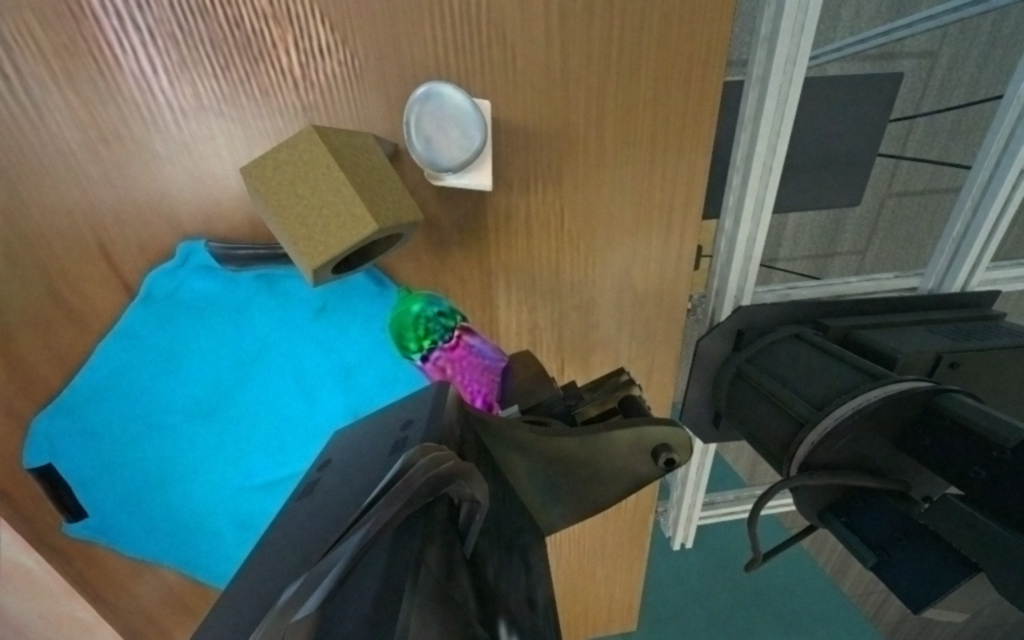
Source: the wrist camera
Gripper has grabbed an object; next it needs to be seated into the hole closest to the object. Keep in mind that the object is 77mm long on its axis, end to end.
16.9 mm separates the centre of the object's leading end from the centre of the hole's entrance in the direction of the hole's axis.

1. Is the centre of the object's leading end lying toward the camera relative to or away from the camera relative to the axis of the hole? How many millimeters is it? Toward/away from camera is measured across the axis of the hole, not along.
toward, 5.2 mm

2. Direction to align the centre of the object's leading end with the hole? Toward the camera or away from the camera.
away

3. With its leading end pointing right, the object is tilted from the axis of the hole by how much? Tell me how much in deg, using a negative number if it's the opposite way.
0

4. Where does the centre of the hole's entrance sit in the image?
[369, 253]

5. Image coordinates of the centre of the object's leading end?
[400, 287]

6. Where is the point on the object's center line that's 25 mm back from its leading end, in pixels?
[438, 344]

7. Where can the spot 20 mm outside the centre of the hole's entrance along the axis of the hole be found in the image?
[400, 299]

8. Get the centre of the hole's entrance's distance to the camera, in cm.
13.7 cm

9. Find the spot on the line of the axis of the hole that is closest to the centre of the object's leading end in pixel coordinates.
[395, 292]

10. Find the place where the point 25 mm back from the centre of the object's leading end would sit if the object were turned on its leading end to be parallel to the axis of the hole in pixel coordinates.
[438, 344]

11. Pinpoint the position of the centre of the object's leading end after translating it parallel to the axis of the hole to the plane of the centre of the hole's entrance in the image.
[373, 247]
